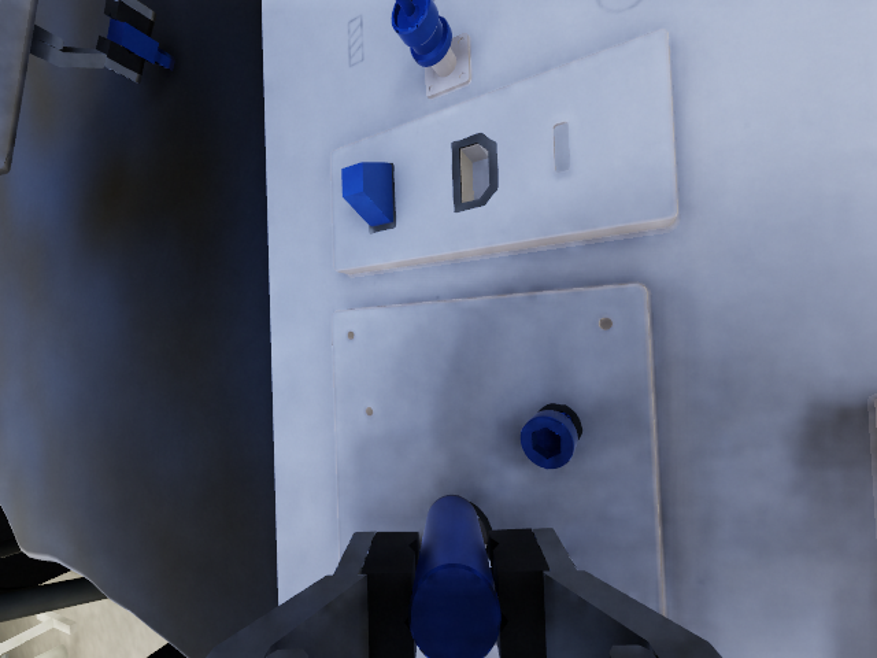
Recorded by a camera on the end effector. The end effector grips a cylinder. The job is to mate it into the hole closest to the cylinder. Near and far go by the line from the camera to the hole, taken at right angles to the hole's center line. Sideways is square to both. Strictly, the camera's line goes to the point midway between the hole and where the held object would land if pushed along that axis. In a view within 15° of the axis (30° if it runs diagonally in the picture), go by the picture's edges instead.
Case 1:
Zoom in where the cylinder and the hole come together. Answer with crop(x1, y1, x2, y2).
crop(180, 328, 510, 658)
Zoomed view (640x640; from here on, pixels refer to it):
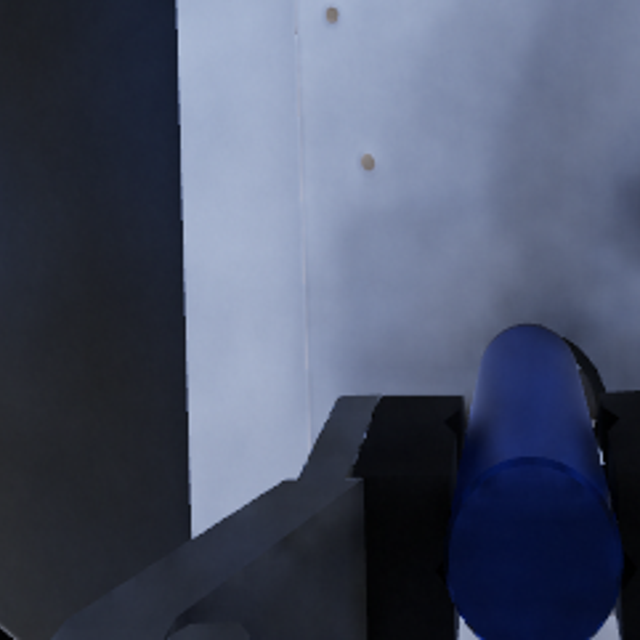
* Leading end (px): (528, 376)
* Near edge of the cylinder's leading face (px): (557, 333)
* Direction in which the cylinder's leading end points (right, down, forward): [0.03, 0.21, 0.98]
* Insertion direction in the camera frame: [0.46, 0.00, 0.89]
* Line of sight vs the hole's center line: 37 degrees
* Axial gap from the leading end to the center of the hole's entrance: 0.69 cm
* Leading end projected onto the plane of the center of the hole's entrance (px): (545, 357)

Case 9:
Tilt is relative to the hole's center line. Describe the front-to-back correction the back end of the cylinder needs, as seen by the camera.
Leaning away from the camera

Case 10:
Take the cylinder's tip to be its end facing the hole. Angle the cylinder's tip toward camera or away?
toward

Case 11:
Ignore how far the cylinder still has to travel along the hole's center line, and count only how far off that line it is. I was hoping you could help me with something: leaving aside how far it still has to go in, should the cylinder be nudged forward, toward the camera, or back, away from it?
back

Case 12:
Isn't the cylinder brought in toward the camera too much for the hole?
Yes
